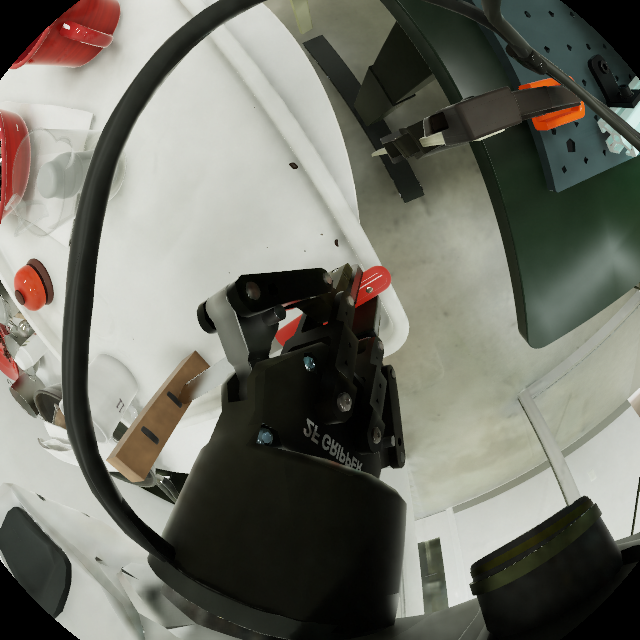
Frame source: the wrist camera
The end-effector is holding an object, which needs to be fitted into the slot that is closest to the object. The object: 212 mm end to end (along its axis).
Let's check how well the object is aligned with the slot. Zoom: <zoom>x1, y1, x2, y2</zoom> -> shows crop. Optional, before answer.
<zoom>130, 360, 230, 460</zoom>
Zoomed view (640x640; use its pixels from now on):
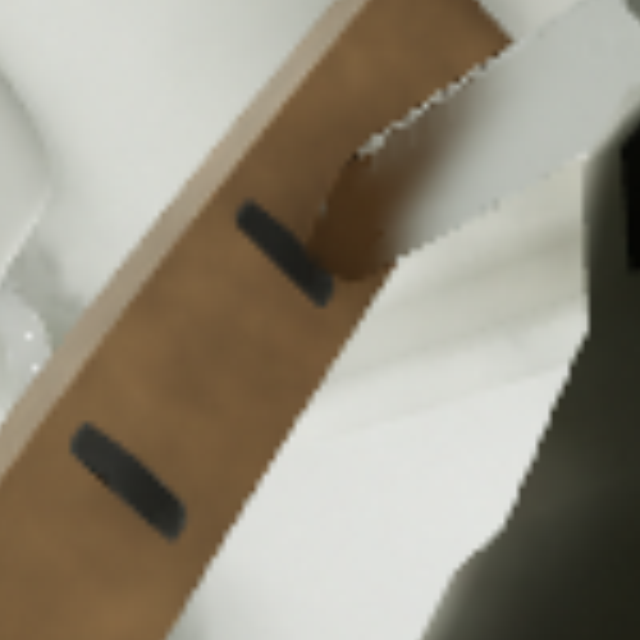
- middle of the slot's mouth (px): (286, 251)
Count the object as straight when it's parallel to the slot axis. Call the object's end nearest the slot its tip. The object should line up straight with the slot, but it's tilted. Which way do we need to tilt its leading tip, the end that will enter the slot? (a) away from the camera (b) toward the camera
a
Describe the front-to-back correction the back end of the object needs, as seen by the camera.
Leaning toward the camera
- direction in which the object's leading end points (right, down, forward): [-0.82, 0.51, 0.27]
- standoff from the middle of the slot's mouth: 1.7 mm
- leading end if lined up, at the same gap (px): (292, 248)
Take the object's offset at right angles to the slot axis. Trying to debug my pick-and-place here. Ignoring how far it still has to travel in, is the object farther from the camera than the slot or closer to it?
Farther
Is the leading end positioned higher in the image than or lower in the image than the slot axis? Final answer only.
lower
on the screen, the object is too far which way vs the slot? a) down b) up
a
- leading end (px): (312, 263)
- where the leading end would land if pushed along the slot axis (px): (306, 266)
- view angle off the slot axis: 36 deg
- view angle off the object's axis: 40 deg
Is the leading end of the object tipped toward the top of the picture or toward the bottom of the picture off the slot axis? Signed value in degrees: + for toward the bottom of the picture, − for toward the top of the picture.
2
